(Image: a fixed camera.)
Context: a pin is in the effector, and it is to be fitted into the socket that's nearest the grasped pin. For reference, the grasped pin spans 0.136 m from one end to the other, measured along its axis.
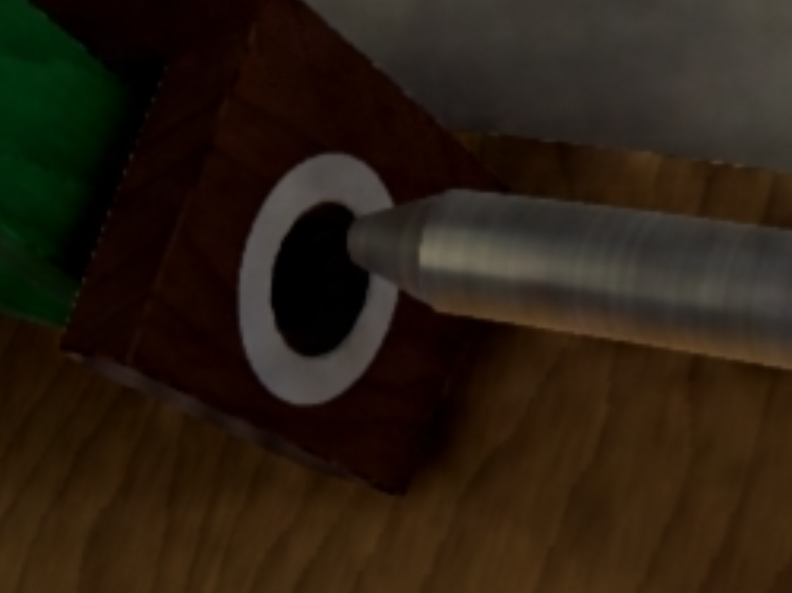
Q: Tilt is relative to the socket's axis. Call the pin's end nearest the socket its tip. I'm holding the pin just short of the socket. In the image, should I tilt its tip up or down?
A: Up
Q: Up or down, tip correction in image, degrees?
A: Up 2°
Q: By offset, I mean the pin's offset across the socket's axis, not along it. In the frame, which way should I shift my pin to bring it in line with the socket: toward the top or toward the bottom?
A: bottom
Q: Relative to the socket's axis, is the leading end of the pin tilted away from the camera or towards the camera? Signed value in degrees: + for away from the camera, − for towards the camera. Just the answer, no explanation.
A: -6
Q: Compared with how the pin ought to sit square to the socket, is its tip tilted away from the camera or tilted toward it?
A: Toward it
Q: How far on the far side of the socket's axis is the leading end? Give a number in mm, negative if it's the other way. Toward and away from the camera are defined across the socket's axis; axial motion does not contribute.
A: -7
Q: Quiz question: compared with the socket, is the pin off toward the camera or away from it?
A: Toward it
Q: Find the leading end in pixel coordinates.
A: [357, 239]
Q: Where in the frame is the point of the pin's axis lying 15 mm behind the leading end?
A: [540, 262]
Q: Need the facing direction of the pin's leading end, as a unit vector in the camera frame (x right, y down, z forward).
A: [-0.83, -0.19, 0.53]
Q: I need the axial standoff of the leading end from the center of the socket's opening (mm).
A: 8
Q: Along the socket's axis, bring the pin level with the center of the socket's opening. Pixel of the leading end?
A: [278, 227]
